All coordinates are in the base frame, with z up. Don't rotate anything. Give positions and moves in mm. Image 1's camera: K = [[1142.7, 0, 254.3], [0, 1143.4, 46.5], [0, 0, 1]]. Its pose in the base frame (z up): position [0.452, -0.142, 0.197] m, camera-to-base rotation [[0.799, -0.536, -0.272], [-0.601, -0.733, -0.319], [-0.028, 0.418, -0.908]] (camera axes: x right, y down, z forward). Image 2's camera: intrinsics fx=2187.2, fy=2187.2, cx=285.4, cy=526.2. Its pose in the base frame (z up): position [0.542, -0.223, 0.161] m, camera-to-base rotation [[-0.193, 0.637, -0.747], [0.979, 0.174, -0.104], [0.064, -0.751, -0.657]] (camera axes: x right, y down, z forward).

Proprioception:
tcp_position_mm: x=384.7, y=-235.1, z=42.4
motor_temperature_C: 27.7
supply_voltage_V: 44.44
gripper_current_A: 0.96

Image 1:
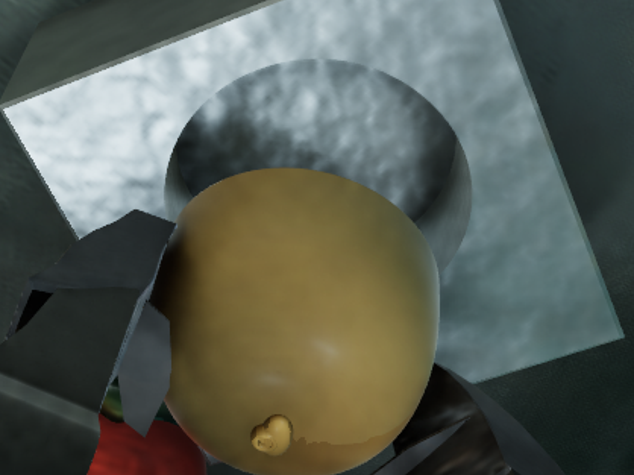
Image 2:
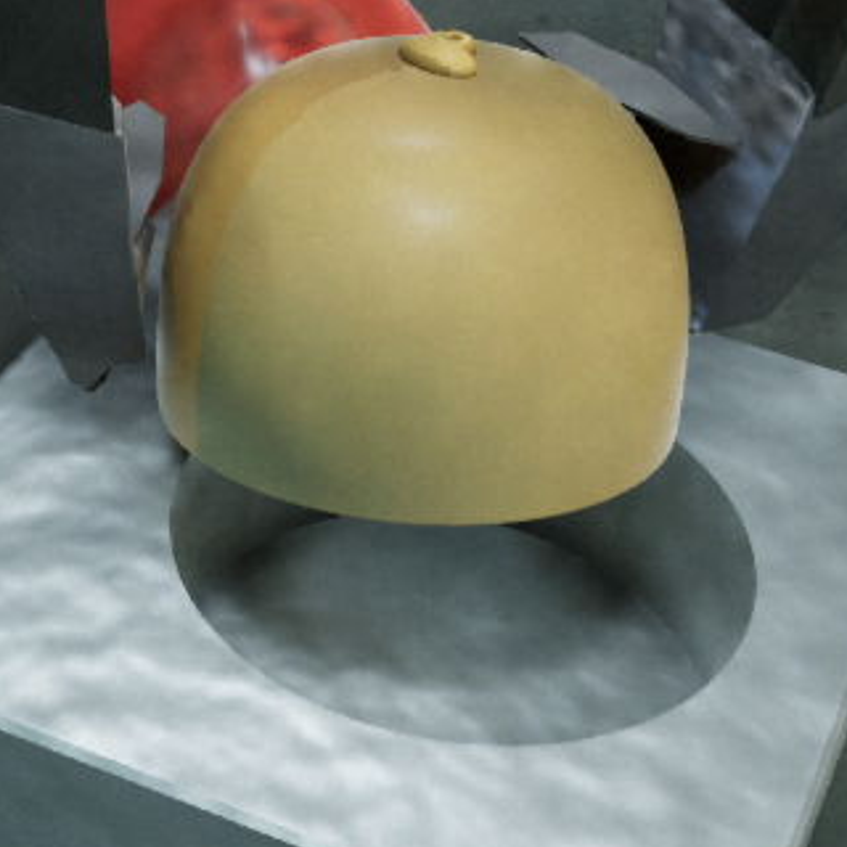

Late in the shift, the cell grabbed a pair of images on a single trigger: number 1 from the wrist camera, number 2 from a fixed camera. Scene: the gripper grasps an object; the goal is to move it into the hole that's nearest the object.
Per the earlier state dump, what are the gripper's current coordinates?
x=384.7, y=-235.1, z=42.4
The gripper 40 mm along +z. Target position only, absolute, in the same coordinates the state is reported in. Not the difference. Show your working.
Now at x=384.7, y=-235.1, z=42.4
Move by x=0.0, y=0.0, z=40.0
x: 384.7 + 0.0 = 384.7
y: -235.1 + 0.0 = -235.1
z: 42.4 + 40.0 = 82.4
Answer: x=384.7, y=-235.1, z=82.4
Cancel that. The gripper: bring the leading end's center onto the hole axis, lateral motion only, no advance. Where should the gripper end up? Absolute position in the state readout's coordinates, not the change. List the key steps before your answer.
Now at x=384.7, y=-235.1, z=42.4
Move by x=8.2, y=6.1, z=0.0
x: 384.7 + 8.2 = 392.9
y: -235.1 + 6.1 = -229.0
z: 42.4 + 0.0 = 42.4
Answer: x=392.9, y=-229.0, z=42.4
